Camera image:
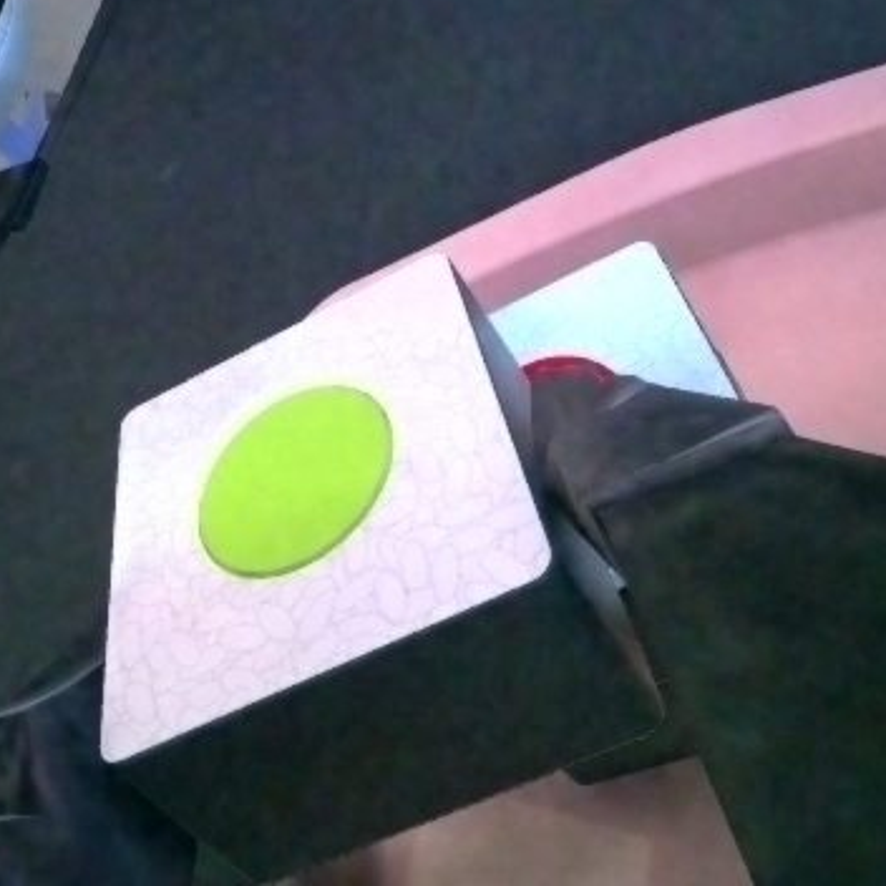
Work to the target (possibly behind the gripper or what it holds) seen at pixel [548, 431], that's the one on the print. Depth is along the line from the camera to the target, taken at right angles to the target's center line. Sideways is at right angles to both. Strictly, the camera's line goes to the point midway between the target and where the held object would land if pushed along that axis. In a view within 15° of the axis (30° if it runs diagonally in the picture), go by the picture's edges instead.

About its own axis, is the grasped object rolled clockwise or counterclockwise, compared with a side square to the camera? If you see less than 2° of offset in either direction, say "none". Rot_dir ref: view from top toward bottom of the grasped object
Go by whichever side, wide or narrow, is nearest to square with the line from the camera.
Clockwise
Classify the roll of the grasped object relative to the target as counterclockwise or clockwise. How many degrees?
2° counterclockwise
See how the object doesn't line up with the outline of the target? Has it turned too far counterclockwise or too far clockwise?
counterclockwise
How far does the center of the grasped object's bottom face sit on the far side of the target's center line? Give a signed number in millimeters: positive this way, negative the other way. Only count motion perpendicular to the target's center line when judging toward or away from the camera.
-10.2
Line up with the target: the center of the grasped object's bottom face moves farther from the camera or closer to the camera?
Farther
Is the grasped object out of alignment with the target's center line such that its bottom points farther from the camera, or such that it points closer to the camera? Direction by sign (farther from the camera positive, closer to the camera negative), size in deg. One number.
-7
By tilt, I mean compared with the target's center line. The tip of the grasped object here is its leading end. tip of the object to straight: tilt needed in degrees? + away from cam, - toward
+7°
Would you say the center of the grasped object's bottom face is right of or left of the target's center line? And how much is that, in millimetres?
21.9 mm left
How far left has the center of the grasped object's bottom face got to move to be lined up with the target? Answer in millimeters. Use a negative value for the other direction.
-21.9
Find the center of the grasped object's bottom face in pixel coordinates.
(410, 613)
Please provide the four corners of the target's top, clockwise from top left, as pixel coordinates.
(363, 371), (649, 230), (808, 514), (430, 666)
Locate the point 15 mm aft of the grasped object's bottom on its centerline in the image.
(329, 518)
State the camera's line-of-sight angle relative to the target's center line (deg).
36
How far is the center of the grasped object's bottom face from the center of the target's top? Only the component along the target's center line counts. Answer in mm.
9.3 mm
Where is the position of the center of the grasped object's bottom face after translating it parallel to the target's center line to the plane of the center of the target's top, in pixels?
(455, 652)
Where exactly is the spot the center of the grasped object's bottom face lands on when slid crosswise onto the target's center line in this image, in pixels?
(512, 385)
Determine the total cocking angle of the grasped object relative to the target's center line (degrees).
8
